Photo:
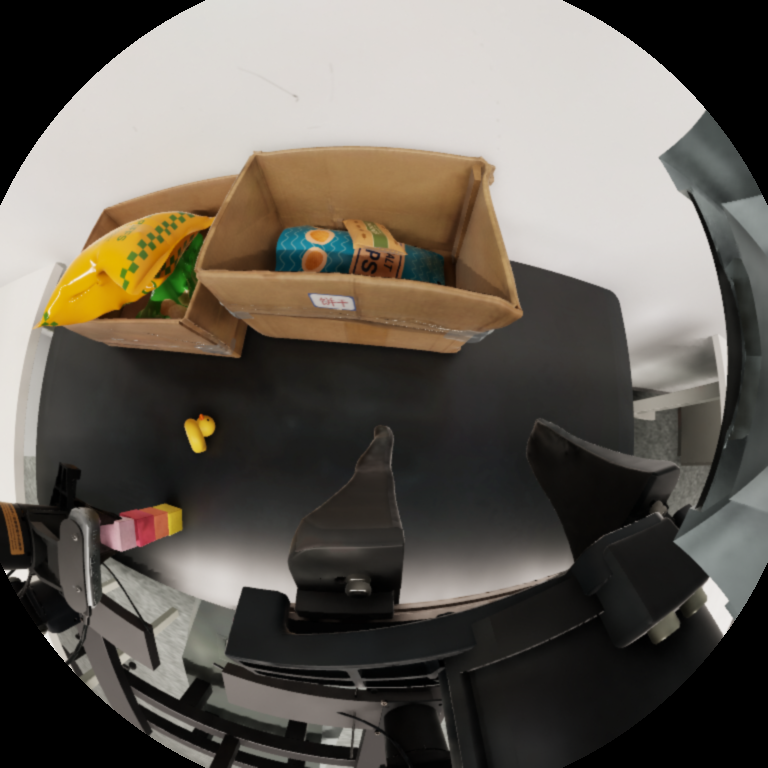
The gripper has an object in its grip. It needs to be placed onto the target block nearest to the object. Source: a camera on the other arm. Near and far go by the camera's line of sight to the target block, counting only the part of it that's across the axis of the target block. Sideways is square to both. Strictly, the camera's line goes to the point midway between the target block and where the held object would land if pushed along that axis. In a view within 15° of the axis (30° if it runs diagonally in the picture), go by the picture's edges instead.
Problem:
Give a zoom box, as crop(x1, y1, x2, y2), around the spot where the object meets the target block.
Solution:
crop(90, 490, 190, 590)
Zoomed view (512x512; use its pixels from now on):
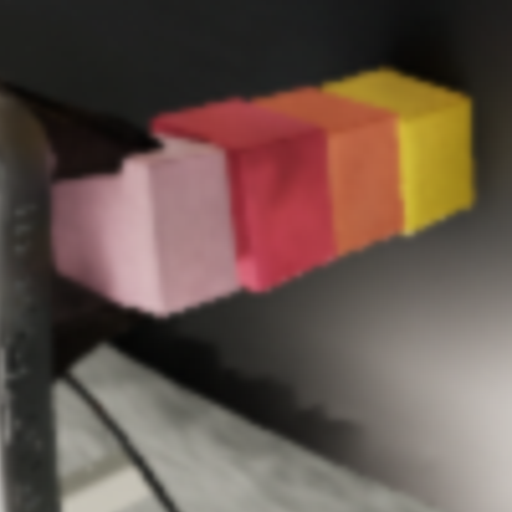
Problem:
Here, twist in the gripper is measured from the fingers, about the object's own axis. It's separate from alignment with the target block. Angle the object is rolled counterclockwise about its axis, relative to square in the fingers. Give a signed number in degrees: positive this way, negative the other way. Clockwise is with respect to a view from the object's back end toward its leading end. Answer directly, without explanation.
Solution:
11
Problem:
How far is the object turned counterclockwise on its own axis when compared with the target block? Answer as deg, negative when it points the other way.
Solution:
5
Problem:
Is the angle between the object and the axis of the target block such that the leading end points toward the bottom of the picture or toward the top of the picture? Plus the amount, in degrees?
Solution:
Down, 2 degrees
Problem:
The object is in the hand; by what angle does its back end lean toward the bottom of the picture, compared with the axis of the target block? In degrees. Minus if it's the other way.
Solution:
-2
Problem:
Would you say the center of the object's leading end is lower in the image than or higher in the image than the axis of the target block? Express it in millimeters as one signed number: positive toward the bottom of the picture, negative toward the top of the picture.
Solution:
-1
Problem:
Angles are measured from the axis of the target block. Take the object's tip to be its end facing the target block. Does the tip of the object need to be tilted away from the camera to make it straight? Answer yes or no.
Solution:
no
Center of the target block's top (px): x=201, y=204
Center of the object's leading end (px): x=180, y=208
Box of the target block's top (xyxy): [149, 115, 258, 294]
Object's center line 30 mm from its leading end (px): x=108, y=225
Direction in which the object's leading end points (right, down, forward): [-0.21, 0.29, 0.93]
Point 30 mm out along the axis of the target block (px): x=120, y=230
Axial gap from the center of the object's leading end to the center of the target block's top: 8 mm
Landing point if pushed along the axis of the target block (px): x=200, y=201
